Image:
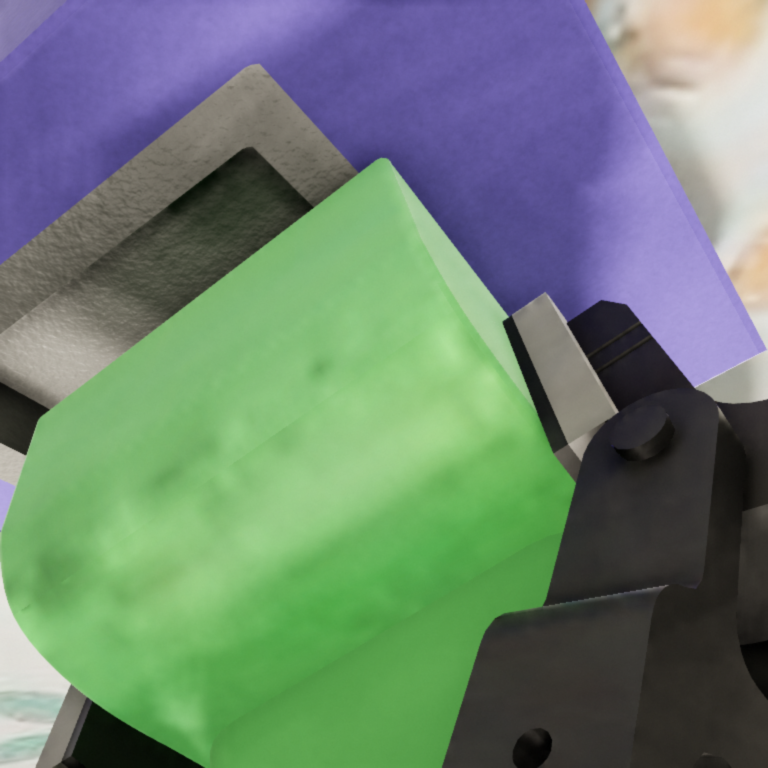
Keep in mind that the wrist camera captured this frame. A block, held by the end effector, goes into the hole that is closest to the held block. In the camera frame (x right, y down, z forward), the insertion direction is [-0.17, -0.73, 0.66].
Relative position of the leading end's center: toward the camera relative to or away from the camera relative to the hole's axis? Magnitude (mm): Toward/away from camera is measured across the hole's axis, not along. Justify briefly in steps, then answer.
Leading end at (339, 433), hole at (231, 397)
Gap along the axis ≈ 10.3 mm
Pushed straight in, it lands at (331, 383)
Its miss has a component of 2.4 px toward the camera
Scale that way ≈ 4.23 px/mm
Offset = 2.4 / 4.23 = 0.6 mm
So: 0.6 mm toward

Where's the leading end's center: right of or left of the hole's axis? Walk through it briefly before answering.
Leading end at (339, 433), hole at (231, 397)
Gap along the axis ≈ 10.3 mm
Pushed straight in, it lands at (331, 383)
Its miss has a component of 100.5 px right
Scale that way ≈ 6.37 px/mm
Offset = 100.5 / 6.37 = 15.8 mm
So: right

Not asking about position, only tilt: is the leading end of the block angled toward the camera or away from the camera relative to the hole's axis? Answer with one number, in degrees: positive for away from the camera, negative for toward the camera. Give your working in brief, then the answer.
If it were straight, the block would be seen about 51° from end-on
It's seen about 38° from end-on
Its tail end leans 51 - 38 = 13° toward the camera, so its leading end points away from the camera
So: 13

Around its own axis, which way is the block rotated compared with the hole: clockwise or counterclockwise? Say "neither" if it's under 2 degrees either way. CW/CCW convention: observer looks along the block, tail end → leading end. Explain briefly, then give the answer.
Across its leading end, its midline runs from (187, 535) to (510, 317)
Matched to the hole, that would run from (189, 537) to (508, 315)
So it's rolled about 1° clockwise
So: neither

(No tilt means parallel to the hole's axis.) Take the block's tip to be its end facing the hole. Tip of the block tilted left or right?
Right

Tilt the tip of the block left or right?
Left

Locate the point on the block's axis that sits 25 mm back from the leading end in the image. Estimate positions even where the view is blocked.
(357, 551)

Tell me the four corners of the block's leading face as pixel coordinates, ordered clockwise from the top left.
(34, 420), (384, 152), (607, 444), (308, 627)

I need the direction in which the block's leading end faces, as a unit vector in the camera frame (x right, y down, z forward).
[-0.13, -0.56, 0.82]

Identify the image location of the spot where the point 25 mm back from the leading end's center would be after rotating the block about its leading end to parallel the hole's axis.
(364, 579)
